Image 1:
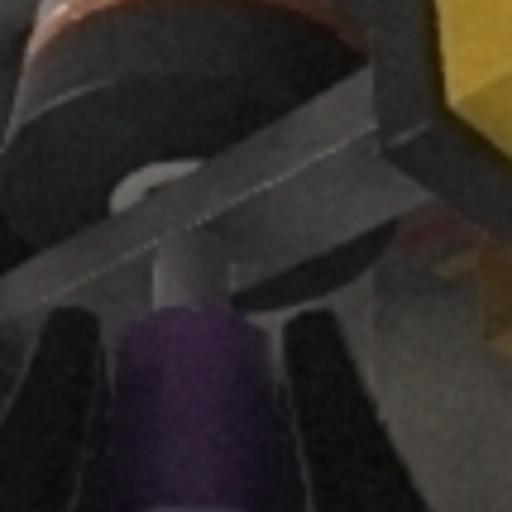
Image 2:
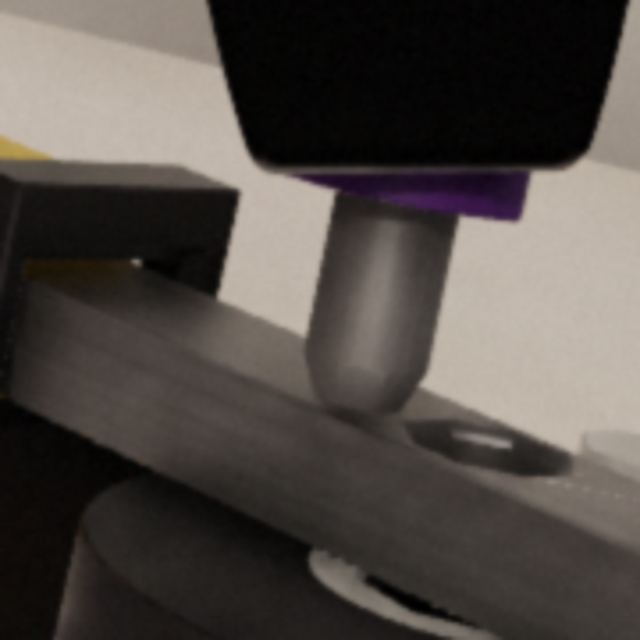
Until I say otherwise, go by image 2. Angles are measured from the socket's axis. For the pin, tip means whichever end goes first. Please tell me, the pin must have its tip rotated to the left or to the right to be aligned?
To the left.
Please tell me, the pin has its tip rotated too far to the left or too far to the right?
Too far to the right.
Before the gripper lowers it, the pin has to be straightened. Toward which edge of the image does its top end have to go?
Right
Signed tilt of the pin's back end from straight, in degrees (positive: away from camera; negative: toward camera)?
+5°
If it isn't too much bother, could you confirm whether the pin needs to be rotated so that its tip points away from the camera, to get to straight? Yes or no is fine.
Yes
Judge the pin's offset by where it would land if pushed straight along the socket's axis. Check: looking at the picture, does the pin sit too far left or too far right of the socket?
Too far left
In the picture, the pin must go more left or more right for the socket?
More right
